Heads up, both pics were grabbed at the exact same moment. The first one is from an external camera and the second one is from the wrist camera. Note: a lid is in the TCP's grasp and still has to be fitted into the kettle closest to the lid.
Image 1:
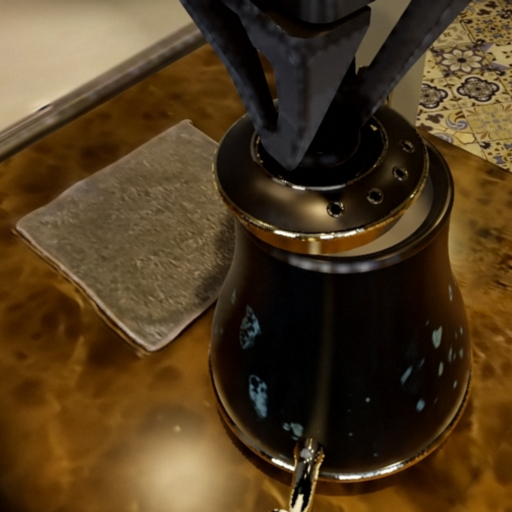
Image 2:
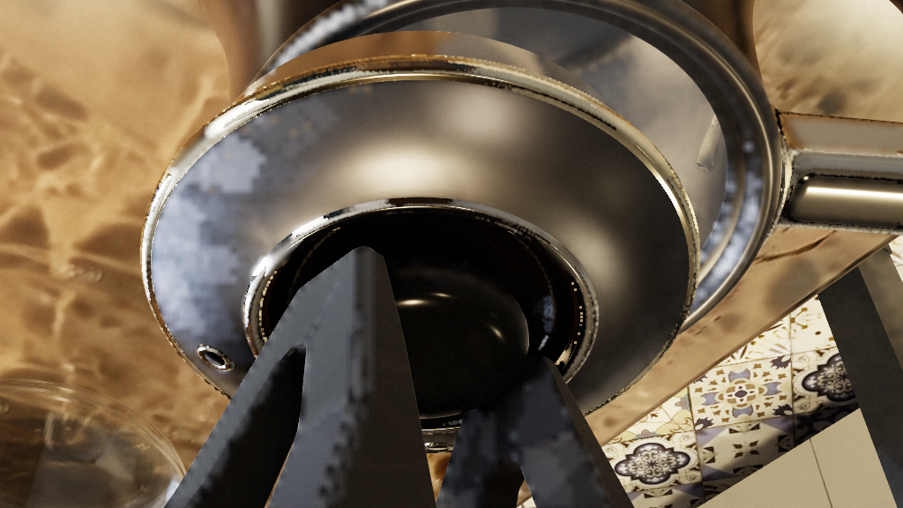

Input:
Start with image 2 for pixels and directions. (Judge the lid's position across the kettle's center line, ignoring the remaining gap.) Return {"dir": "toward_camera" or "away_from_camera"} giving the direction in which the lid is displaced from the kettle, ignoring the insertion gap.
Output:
{"dir": "toward_camera"}

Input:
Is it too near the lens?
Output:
Yes

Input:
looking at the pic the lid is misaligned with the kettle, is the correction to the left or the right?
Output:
to the right

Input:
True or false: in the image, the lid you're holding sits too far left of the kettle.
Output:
True

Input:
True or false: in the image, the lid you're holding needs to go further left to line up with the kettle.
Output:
False
